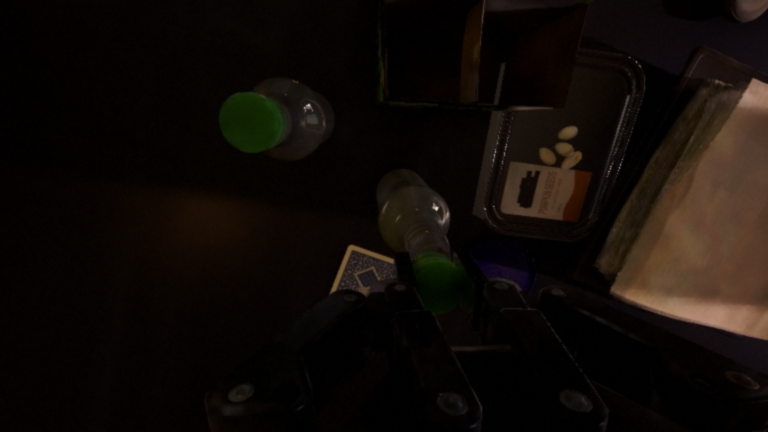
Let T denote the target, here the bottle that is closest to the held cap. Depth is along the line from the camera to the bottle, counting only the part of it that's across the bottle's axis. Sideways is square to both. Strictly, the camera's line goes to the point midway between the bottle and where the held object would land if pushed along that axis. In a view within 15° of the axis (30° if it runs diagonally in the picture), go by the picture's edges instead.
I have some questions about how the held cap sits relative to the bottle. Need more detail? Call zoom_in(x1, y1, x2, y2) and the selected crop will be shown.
zoom_in(380, 210, 480, 310)
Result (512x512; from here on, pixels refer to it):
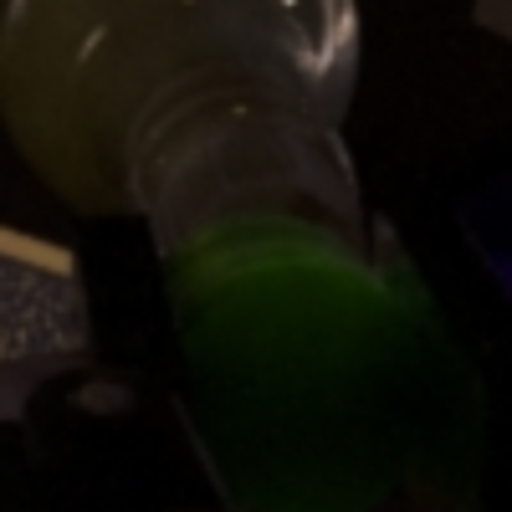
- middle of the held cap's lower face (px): (258, 337)
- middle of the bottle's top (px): (273, 264)
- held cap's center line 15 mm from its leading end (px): (287, 392)
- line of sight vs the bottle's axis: 27°
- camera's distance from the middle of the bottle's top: 17.4 cm
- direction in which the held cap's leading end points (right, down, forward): [-0.03, -0.15, 0.99]
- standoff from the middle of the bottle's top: 4.7 mm
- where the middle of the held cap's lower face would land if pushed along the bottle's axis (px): (249, 316)
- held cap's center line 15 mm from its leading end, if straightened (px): (290, 415)
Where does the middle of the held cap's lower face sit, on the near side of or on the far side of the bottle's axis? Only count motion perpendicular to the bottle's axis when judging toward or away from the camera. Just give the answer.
far side
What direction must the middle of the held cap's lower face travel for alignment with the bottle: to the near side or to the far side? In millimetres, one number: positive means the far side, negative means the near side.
-4.2
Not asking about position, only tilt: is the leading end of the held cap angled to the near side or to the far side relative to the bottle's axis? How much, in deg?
far side, 8°
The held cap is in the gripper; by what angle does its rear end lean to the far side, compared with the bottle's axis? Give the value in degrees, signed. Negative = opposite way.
-8
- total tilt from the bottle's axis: 8°
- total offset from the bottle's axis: 6.0 mm
